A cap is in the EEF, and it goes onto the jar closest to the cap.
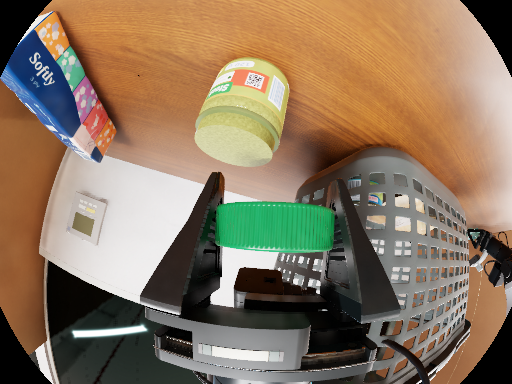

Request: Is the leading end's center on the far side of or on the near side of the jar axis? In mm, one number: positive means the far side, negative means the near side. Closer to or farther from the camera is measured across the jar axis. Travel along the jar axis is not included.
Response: -20

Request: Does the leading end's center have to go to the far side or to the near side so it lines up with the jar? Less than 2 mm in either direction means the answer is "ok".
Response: Far side

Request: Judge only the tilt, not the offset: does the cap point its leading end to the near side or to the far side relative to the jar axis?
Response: Near side

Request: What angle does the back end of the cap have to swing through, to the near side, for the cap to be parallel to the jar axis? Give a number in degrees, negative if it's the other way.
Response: 2.6

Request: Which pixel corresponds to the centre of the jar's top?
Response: (232, 149)

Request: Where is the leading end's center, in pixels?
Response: (275, 211)

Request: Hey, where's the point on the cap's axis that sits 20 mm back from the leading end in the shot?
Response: (273, 247)

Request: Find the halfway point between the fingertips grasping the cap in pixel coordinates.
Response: (277, 176)

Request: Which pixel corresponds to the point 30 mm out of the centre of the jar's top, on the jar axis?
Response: (221, 187)

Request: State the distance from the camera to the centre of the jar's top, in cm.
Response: 14.2 cm

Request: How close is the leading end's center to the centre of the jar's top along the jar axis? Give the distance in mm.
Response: 42 mm

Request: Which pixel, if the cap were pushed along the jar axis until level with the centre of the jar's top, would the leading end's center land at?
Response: (286, 148)

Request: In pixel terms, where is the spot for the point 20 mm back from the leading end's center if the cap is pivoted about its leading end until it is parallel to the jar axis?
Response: (268, 246)
